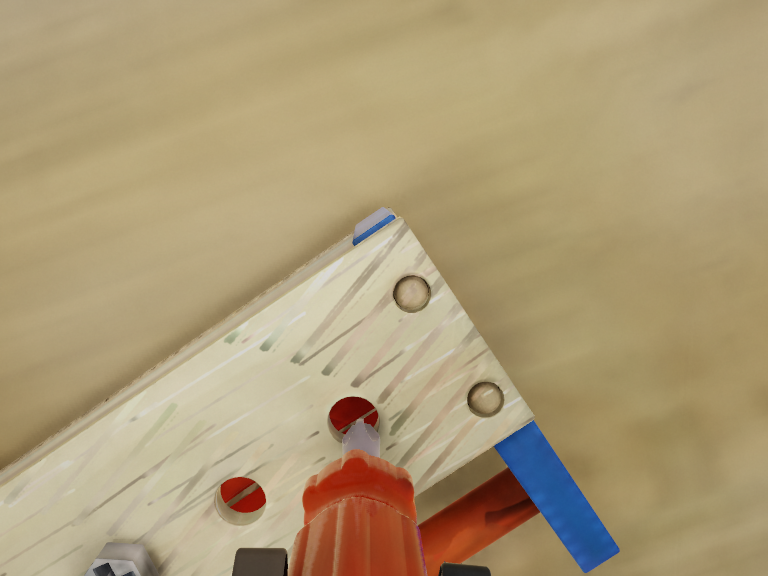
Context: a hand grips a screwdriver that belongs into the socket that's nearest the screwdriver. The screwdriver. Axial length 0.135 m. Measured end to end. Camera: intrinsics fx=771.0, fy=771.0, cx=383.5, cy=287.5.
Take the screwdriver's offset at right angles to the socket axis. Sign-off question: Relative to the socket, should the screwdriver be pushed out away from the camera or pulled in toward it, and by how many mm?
In toward the camera, 1.5 mm

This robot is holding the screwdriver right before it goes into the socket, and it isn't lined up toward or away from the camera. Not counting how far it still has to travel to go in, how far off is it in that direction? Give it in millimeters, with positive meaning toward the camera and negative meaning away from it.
-1.5 mm

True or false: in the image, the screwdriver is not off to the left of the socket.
True

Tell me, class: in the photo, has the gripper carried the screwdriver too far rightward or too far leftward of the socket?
It has carried it too far rightward.
